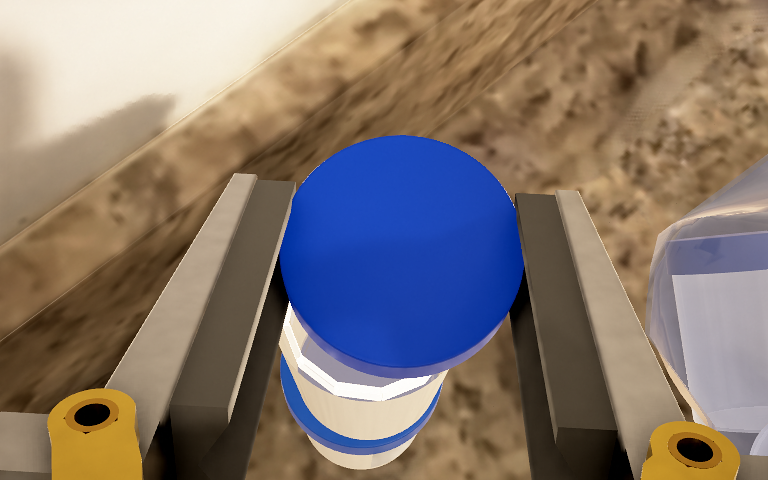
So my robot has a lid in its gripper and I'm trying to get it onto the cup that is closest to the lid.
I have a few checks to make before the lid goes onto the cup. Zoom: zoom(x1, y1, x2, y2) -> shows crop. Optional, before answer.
zoom(270, 110, 630, 470)
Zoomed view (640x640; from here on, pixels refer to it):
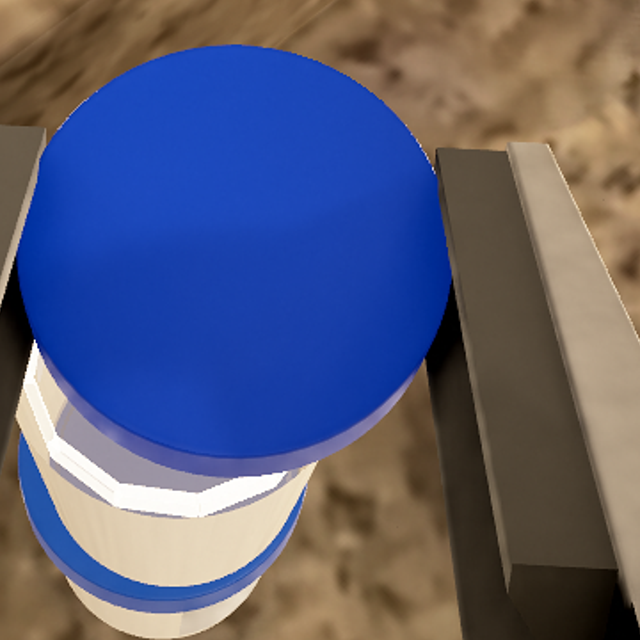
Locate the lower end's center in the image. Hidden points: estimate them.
[232, 270]
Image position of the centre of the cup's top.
[179, 348]
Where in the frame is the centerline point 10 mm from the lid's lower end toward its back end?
[235, 241]
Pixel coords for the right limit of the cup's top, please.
[337, 361]
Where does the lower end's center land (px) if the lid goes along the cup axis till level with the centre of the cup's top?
[223, 348]
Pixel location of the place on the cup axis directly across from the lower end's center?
[182, 269]
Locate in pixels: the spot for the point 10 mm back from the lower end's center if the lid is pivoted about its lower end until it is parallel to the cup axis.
[236, 235]
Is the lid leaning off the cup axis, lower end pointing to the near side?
no
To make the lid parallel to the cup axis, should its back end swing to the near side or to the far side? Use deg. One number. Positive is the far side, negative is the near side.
+4
